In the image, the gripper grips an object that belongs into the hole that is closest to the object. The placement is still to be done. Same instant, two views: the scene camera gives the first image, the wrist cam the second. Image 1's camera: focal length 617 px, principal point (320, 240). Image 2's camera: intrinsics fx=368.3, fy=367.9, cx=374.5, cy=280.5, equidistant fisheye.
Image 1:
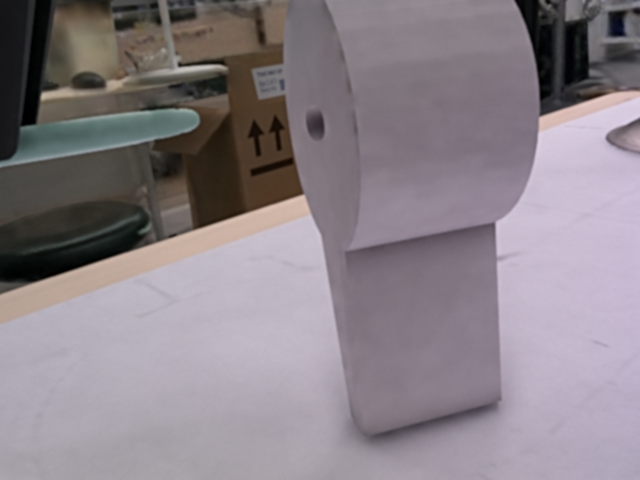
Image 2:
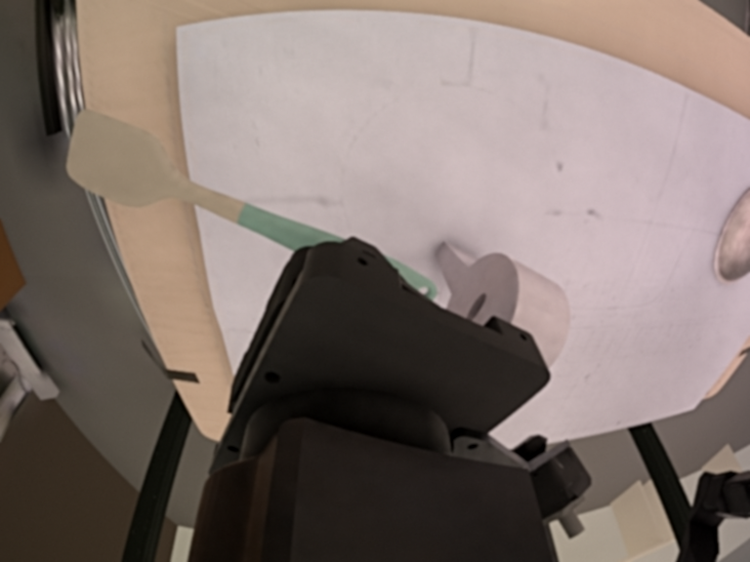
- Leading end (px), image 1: (199, 118)
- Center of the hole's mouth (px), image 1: (314, 123)
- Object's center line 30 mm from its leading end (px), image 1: (73, 137)
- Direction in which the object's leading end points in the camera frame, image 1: [0.96, -0.19, 0.20]
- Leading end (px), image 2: (435, 296)
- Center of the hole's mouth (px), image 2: (476, 307)
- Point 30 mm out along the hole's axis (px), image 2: (433, 289)
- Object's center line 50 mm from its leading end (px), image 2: (349, 259)
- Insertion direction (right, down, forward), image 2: [0.89, 0.36, 0.29]
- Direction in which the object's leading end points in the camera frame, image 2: [0.88, 0.37, 0.29]
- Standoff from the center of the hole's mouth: 0.029 m
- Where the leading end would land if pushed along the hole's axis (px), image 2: (478, 314)
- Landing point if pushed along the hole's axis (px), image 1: (312, 102)
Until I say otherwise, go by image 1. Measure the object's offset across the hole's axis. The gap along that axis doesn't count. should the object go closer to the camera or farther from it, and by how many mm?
farther from the camera, 1 mm
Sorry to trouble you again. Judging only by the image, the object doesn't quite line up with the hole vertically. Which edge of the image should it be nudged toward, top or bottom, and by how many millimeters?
Bottom, 5 mm
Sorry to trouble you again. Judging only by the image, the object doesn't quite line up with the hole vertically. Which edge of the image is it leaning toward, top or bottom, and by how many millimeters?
Top, 5 mm
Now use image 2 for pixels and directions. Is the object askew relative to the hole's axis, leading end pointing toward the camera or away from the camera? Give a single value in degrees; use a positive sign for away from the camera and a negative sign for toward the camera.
0
